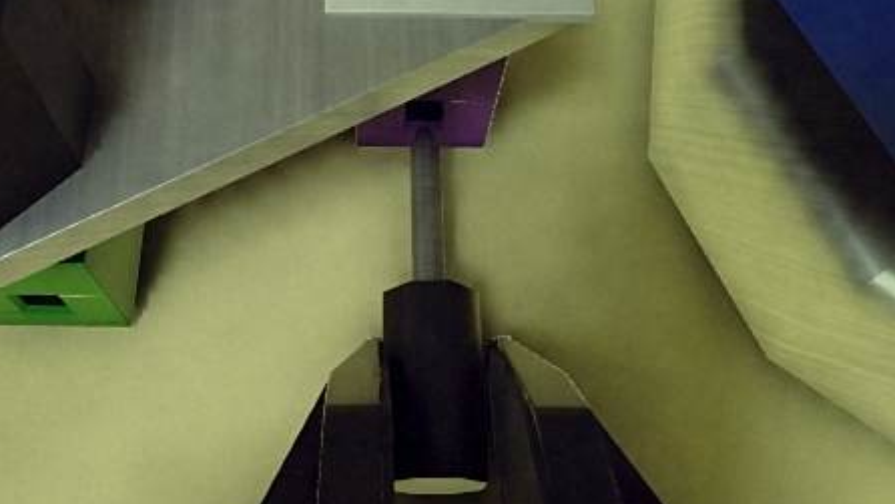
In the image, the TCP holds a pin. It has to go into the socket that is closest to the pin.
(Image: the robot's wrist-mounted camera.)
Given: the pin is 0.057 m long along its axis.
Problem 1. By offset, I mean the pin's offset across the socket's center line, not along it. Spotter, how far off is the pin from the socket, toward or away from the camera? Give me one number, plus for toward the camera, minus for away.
-2.0 mm
